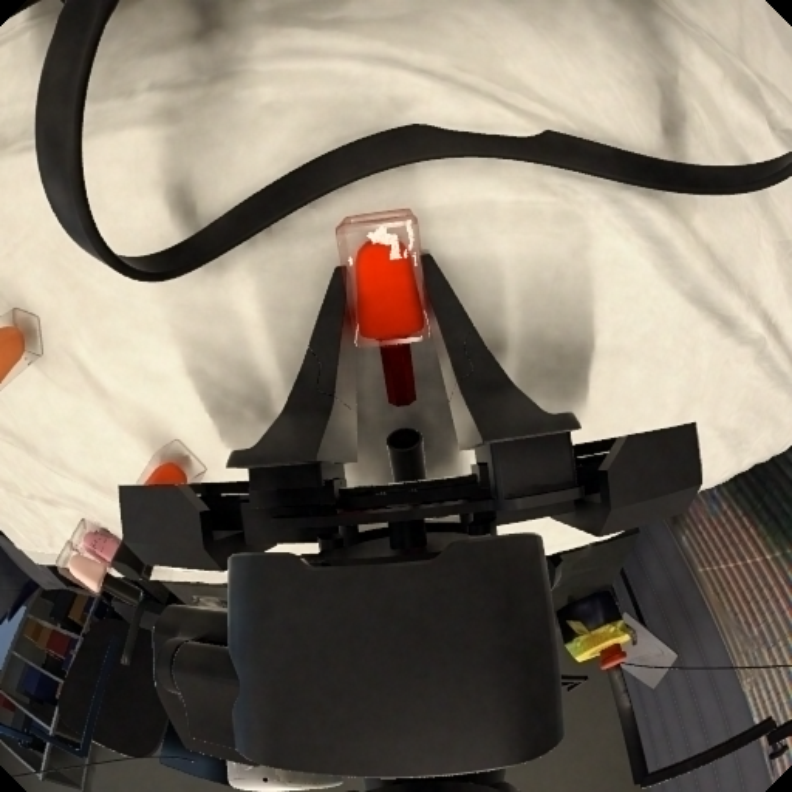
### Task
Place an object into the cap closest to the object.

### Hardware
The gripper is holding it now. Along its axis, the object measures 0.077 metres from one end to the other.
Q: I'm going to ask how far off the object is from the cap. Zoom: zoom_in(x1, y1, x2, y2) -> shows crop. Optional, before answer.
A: zoom_in(300, 300, 520, 520)
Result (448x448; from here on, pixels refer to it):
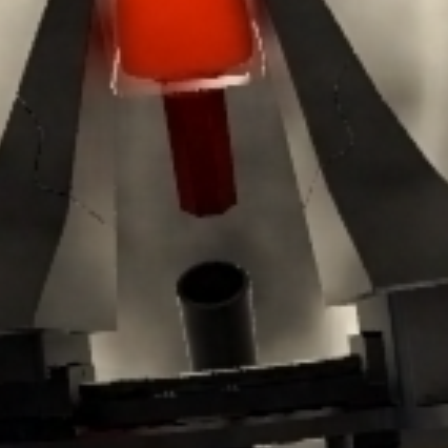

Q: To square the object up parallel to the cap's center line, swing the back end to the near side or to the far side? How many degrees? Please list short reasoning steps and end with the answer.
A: If it were straight, the object would be seen about 56° from end-on
It's seen about 56° from end-on
Its back end leans 56 - 56 = 0°
=> 0°

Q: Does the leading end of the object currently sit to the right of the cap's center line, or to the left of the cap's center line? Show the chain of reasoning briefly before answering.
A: Leading end at (208, 199), cap at (212, 283)
Gap along the axis ≈ 21.1 mm
Pushed straight in, it lands at (219, 276)
Its miss has a component of 8.5 px right
Scale that way ≈ 4.42 px/mm
Offset = 8.5 / 4.42 = 1.9 mm
=> Right
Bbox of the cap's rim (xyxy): [181, 263, 243, 304]
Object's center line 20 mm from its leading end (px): (196, 116)
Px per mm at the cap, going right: 4.4
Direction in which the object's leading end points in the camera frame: [0.12, 0.82, 0.56]
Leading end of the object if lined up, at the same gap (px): (200, 206)
